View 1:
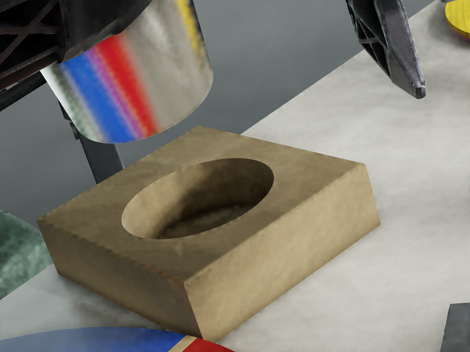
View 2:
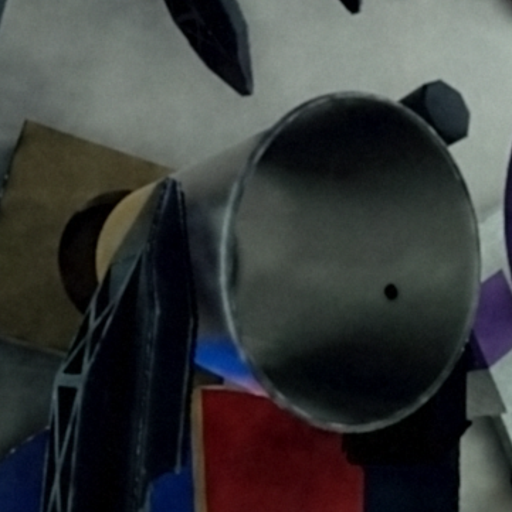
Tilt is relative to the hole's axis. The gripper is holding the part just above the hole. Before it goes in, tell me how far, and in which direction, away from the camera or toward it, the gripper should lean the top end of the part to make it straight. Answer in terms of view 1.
12 degrees, away from the camera
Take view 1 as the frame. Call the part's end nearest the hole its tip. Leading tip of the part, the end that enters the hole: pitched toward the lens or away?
Away
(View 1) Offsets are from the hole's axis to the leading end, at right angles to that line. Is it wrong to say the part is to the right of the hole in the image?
Yes
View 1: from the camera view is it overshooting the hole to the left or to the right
to the left
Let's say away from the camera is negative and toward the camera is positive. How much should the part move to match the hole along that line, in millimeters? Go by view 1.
-4.3 mm
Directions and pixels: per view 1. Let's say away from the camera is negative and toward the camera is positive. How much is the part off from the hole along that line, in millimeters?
+4.3 mm
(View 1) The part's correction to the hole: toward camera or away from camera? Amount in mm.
Away from camera, 4.3 mm.
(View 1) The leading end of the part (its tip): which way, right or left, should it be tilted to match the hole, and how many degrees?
Left, 4°
